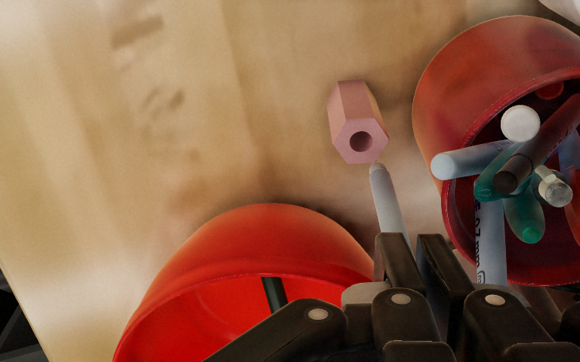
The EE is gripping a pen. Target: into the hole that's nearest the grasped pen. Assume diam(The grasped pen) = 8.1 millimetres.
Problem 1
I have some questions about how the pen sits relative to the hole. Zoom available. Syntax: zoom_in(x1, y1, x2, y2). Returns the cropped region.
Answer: zoom_in(310, 100, 410, 200)
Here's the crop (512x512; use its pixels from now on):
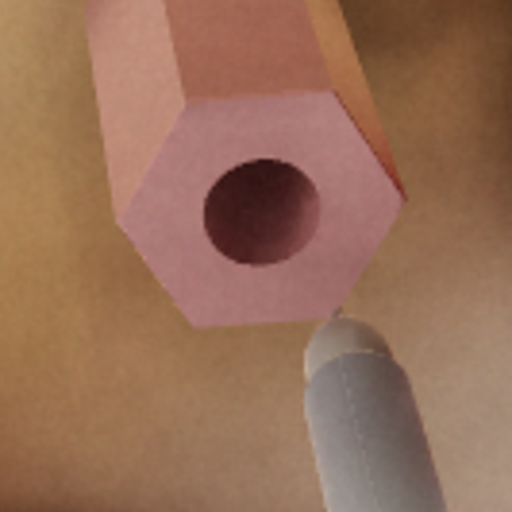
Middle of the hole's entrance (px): (261, 213)
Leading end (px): (335, 309)
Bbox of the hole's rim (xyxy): [202, 159, 321, 265]
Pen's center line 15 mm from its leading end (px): (359, 404)
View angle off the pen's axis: 29°
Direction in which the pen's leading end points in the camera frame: [0.01, -0.50, 0.87]
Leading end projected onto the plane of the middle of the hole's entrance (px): (328, 287)

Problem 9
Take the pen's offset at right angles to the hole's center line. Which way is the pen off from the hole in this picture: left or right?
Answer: right

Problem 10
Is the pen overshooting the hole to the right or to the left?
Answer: right

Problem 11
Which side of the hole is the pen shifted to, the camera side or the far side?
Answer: The far side, 8.0 mm.

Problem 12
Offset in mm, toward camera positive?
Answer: -8.0 mm
